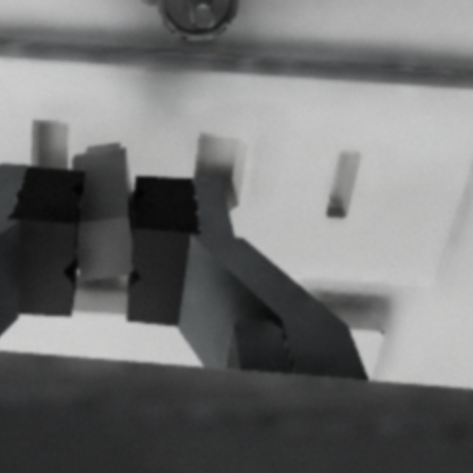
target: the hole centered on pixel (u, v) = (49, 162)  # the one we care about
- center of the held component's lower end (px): (110, 189)
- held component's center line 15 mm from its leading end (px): (107, 220)
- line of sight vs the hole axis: 32 degrees
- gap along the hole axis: 14.9 mm
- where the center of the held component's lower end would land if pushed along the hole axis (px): (113, 150)
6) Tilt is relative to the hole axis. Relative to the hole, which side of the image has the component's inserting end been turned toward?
Right
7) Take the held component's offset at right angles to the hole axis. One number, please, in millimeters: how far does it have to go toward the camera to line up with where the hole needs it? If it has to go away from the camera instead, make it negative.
-5.5 mm
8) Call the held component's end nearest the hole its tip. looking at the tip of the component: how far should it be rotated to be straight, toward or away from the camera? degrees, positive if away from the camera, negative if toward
-13°
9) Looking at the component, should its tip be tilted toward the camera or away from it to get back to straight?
toward
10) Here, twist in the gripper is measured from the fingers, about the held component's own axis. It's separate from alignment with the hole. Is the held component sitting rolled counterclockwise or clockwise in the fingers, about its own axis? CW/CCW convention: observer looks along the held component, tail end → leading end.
counterclockwise
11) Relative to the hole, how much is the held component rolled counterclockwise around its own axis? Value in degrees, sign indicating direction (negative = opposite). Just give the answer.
13
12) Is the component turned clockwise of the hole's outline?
No.
